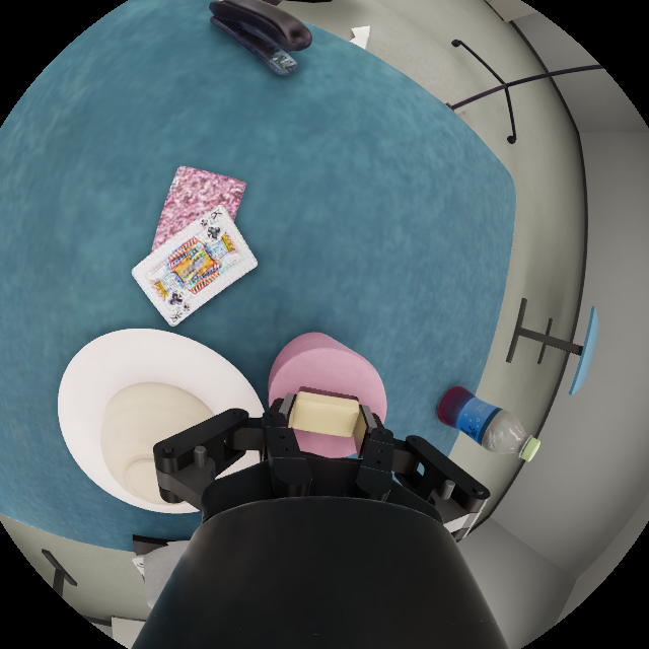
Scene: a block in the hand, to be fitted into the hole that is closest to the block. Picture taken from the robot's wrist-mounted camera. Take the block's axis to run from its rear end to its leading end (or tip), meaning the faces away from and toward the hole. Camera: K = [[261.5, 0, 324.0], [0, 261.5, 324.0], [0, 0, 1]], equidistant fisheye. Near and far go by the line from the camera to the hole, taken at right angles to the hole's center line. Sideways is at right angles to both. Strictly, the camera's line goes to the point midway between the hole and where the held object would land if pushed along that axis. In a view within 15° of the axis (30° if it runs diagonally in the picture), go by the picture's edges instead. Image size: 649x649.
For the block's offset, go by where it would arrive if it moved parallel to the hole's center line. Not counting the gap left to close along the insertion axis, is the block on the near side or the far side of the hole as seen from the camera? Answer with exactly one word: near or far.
near

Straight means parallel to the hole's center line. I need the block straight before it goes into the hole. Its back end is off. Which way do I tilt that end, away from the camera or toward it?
Toward the camera.

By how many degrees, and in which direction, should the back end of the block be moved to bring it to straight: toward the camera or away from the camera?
9°, toward the camera

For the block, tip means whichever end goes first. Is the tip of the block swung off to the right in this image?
No.

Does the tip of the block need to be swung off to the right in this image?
Yes.
